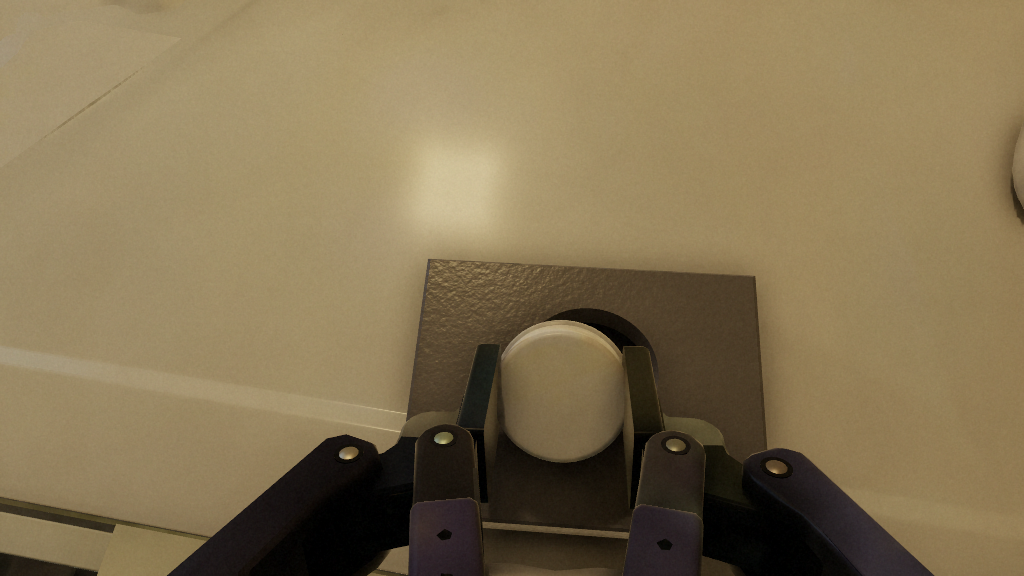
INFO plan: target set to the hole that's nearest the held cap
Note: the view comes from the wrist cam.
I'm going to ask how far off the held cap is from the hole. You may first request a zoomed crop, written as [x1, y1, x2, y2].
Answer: [410, 186, 800, 576]
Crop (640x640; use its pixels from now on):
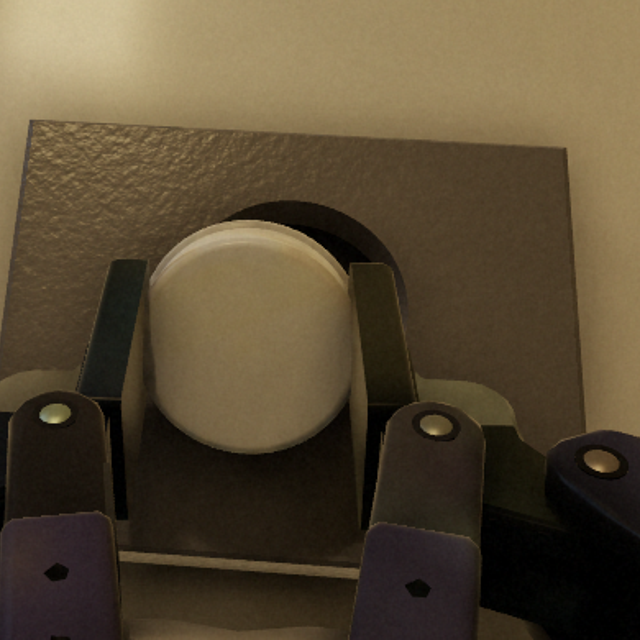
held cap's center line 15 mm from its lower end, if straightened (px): (253, 299)
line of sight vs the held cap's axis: 8.9°
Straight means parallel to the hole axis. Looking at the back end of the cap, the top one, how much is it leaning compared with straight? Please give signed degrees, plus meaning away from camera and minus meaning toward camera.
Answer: -25.0°
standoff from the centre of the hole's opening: 8.3 mm
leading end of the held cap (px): (250, 326)
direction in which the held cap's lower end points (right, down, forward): [0.09, -0.02, 1.00]
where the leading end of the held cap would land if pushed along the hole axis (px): (249, 339)
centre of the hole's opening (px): (294, 301)
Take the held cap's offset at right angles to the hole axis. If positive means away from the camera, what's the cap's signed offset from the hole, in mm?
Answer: -8.3 mm
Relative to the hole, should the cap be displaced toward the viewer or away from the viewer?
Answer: Away from the viewer
